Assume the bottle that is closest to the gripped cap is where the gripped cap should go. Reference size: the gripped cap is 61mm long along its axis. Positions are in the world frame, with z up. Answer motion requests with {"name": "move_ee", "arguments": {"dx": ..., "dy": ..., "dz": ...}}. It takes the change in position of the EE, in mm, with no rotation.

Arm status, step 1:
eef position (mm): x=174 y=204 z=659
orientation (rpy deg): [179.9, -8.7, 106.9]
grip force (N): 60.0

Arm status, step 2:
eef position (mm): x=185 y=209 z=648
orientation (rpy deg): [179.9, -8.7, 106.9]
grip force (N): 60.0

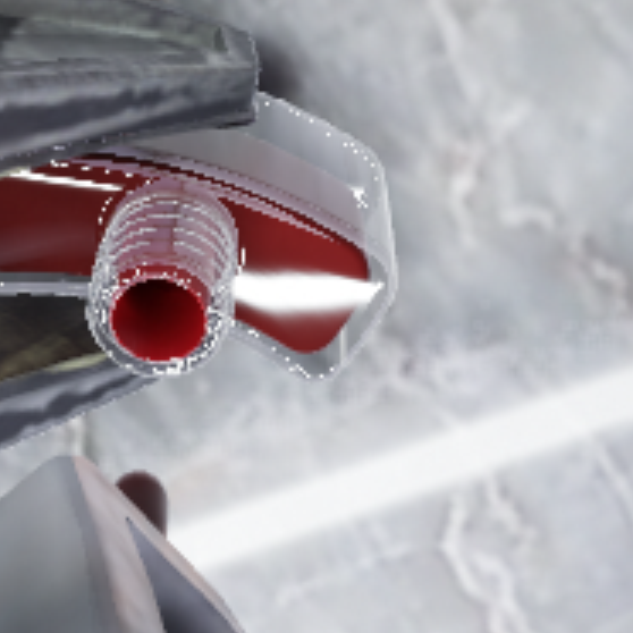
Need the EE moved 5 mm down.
{"name": "move_ee", "arguments": {"dx": 0, "dy": 0, "dz": -5}}

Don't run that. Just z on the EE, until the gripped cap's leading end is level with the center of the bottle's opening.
{"name": "move_ee", "arguments": {"dx": 0, "dy": 0, "dz": -28}}

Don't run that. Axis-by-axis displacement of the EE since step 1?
x=11 y=5 z=-11
